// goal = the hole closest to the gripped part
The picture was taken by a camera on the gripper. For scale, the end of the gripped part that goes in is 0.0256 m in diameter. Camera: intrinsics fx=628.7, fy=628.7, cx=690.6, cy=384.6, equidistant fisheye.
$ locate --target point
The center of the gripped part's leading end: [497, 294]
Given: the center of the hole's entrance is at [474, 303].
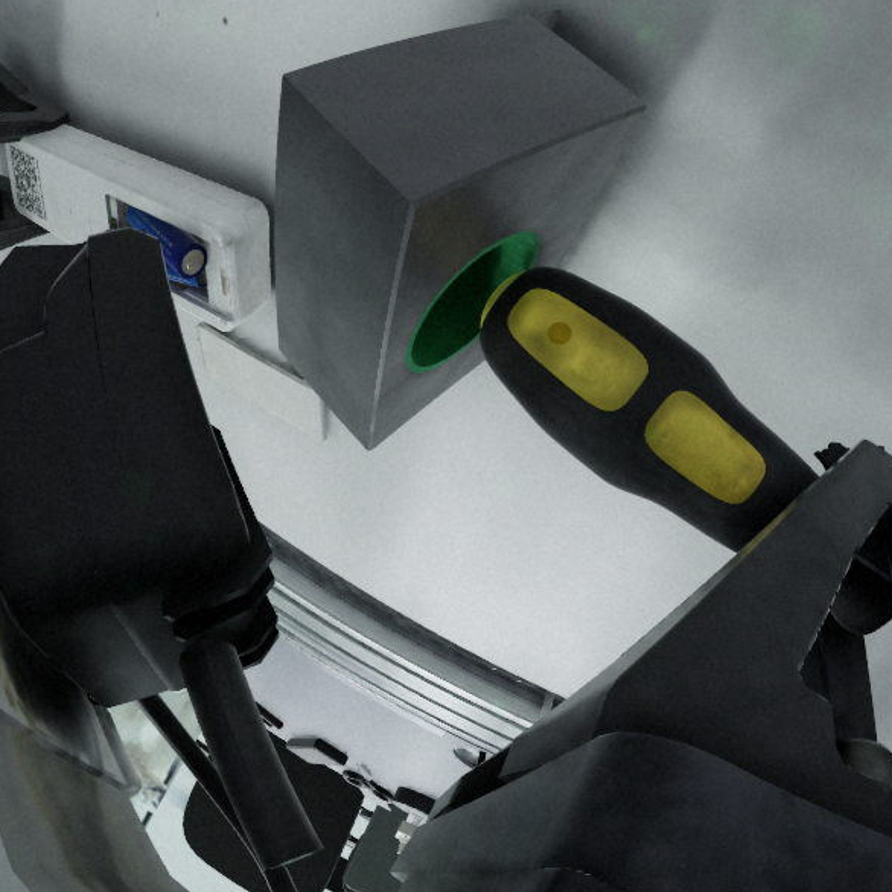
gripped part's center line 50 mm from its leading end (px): [734, 479]
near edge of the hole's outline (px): [451, 283]
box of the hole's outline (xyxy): [411, 237, 534, 366]
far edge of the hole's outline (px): [493, 319]
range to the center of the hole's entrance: 10.3 cm
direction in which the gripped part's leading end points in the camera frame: [-0.79, -0.61, 0.00]

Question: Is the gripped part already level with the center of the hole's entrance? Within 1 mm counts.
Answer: yes
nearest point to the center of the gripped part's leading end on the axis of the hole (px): [475, 304]

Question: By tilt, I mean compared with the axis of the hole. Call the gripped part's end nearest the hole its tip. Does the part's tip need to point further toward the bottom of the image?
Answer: No

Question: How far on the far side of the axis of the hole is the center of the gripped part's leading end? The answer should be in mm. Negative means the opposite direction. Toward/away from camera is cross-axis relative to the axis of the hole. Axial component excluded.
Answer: 4.9

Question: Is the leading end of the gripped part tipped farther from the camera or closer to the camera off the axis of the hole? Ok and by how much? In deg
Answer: farther, 1 deg
